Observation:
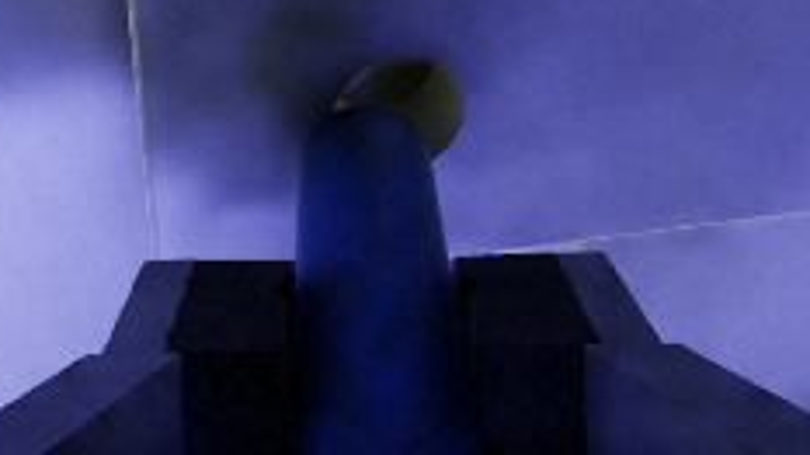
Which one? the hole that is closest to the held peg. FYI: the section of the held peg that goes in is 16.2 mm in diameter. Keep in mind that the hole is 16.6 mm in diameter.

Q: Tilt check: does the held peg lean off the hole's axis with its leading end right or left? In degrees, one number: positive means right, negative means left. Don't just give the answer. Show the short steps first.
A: Leading end at (365, 158)
30 mm back along its center line: (376, 376)
If it were straight, that would be at (423, 375)
The difference has a component of 44.7 px left
At about 11.09 px/mm, that's 44.7 / 11.09 = 4.0 mm
Its rear end leans asin(4.0 / 30) = 8° that way, so its leading end points right
So: 8

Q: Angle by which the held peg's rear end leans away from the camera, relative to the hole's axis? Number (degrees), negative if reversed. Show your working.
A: If it were straight, the held peg would be seen about 40° from end-on
It's seen about 38° from end-on
Its rear end leans 40 - 38 = 2° towards the camera, so its leading end points away from the camera
So: -2

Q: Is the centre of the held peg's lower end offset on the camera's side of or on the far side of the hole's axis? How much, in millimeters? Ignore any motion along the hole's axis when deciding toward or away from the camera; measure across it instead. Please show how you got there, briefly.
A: Leading end at (365, 158), hole at (399, 116)
Gap along the axis ≈ 2.3 mm
Pushed straight in, it lands at (362, 146)
Its miss has a component of 16.9 px away from the camera
Scale that way ≈ 6.57 px/mm
Offset = 16.9 / 6.57 = 2.6 mm
So: Far side, 2.6 mm

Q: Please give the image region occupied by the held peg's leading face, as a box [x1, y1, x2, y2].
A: [300, 102, 429, 212]

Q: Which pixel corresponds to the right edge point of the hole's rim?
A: (462, 95)

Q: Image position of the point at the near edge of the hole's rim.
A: (383, 61)

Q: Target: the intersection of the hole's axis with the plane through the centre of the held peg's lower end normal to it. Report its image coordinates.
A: (403, 127)
